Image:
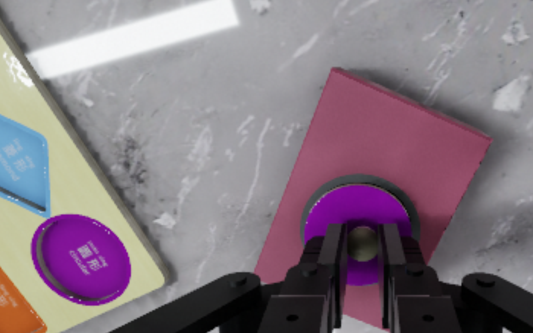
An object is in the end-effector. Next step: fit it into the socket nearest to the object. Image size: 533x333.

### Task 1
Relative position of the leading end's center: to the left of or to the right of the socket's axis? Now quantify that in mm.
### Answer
0 mm
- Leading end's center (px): [358, 234]
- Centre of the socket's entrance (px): [359, 232]
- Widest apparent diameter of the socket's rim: 104 px
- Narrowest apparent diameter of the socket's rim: 96 px
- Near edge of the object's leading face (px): [367, 183]
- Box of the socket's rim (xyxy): [307, 181, 412, 279]
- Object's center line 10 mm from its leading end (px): [357, 243]
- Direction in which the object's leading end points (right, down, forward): [-0.01, -0.29, 0.96]
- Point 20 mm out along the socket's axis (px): [356, 252]
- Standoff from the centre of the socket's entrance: 5 mm
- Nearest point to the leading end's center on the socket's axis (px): [358, 236]
